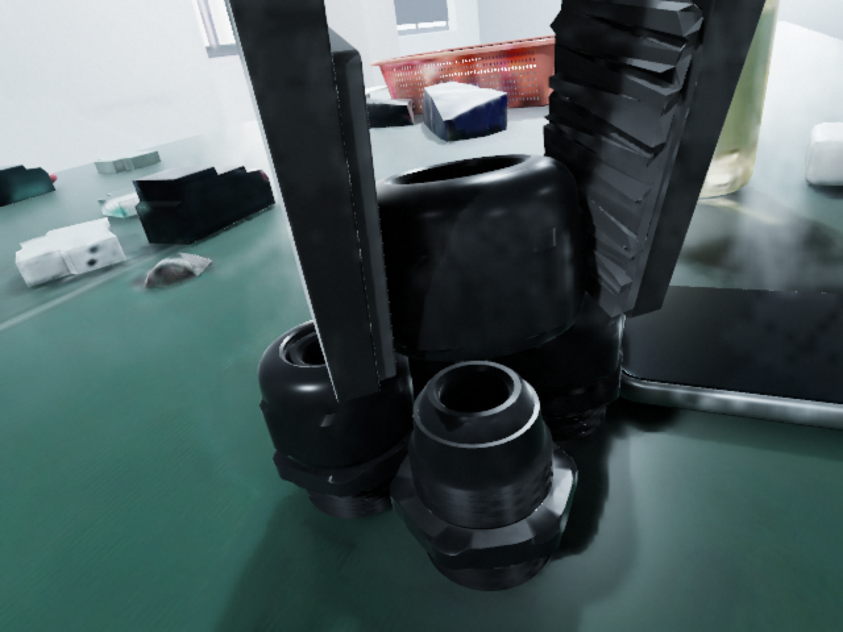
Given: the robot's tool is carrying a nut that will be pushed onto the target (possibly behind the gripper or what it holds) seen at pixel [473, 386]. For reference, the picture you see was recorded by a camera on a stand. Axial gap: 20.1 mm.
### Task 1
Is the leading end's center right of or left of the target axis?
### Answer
Right
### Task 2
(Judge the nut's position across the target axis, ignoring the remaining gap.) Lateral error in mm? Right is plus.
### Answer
2 mm
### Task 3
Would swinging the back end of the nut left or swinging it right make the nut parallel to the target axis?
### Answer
Right
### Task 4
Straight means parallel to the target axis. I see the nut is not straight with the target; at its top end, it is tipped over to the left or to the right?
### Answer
It is tipped to the left.
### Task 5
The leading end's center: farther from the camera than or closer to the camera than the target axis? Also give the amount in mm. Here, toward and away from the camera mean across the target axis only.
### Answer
Closer, 5 mm
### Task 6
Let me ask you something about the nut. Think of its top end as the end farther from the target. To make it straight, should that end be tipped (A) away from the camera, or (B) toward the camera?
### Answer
B
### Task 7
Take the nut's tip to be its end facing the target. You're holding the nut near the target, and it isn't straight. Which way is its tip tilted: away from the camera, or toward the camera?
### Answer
toward
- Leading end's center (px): (475, 313)
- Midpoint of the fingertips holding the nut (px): (476, 298)
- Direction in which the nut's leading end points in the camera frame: [0.17, 0.92, 0.37]
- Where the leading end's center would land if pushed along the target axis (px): (483, 400)
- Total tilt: 6 deg
